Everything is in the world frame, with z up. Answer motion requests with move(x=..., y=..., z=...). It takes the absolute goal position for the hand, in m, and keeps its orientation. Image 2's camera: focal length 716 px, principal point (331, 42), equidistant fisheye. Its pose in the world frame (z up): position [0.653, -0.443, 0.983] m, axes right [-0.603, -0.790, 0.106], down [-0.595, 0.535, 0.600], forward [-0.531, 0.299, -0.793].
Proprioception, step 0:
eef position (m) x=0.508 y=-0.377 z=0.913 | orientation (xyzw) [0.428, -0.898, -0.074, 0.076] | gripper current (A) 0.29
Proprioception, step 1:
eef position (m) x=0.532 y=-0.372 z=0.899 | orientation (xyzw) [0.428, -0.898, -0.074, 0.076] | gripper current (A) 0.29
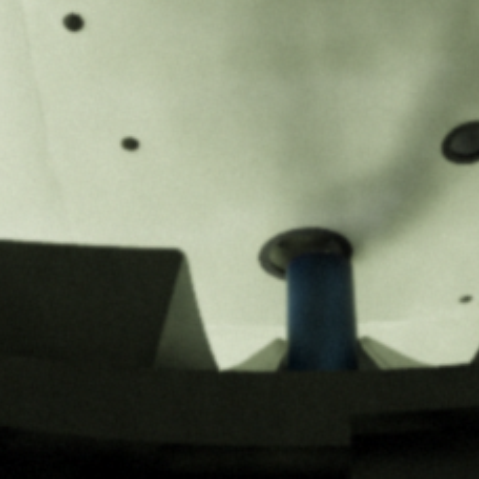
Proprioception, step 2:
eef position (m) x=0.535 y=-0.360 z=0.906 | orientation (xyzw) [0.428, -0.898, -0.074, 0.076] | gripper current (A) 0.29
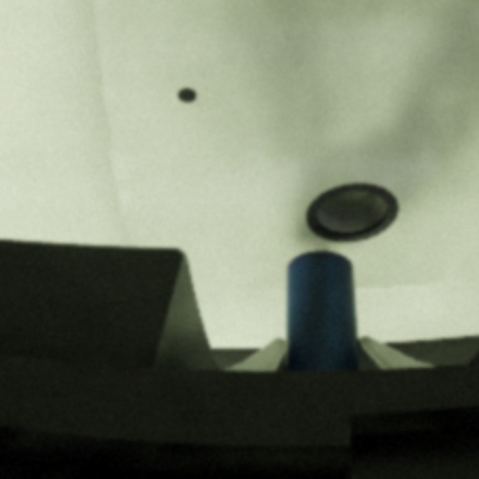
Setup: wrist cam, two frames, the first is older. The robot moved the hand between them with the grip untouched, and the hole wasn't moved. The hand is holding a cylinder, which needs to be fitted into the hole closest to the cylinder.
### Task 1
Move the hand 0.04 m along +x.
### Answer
move(x=0.575, y=-0.360, z=0.906)

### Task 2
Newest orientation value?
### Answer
[0.428, -0.898, -0.074, 0.076]

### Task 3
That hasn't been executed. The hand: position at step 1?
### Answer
x=0.532 y=-0.372 z=0.899
